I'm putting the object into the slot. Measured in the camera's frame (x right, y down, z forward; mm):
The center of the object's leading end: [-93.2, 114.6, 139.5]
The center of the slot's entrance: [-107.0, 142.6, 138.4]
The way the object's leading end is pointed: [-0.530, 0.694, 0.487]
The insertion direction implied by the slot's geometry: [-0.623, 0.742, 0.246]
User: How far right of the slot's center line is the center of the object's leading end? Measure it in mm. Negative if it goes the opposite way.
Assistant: -5.5

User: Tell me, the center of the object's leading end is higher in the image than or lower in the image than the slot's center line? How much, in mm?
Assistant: 9.9 mm higher

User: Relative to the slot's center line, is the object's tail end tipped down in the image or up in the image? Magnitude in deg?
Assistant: 14.1° down

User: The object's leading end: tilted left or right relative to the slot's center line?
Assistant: right
